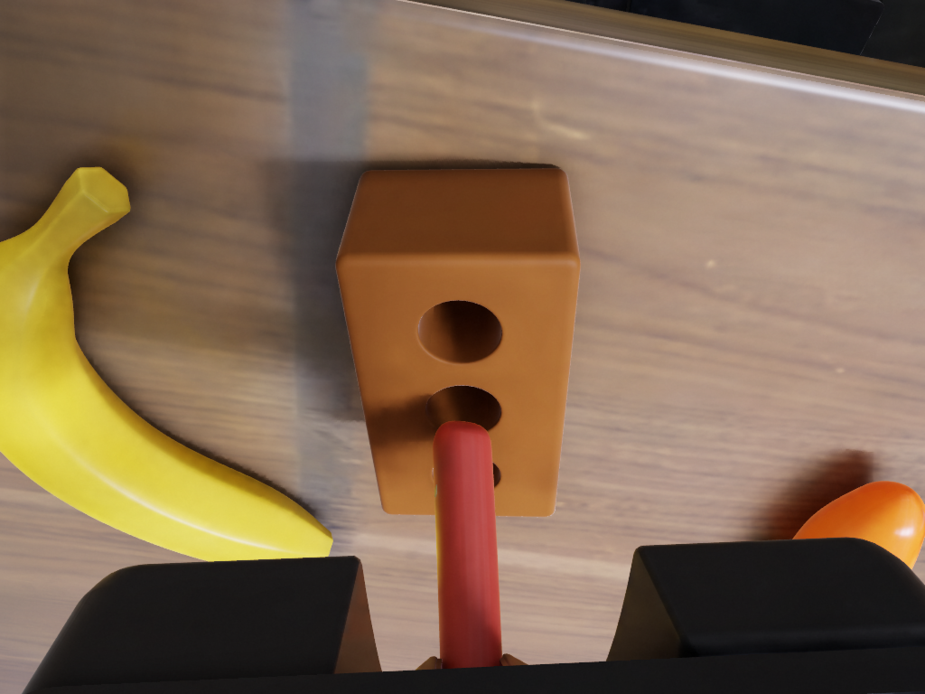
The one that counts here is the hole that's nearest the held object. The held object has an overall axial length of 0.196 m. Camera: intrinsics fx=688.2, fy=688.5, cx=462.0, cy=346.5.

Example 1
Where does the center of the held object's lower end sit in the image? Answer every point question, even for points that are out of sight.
(461, 425)
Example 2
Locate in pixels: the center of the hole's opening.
(463, 412)
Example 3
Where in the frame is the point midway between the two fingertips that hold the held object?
(466, 672)
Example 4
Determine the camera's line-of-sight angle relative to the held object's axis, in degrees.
63.9°
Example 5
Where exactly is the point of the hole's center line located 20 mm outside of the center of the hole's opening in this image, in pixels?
(460, 473)
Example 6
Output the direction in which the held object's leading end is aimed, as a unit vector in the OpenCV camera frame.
[0.03, -0.84, 0.54]
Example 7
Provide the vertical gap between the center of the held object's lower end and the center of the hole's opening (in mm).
5 mm
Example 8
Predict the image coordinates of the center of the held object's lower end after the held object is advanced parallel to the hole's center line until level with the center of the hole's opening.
(461, 412)
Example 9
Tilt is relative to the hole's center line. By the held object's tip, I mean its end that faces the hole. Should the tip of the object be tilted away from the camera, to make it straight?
Yes
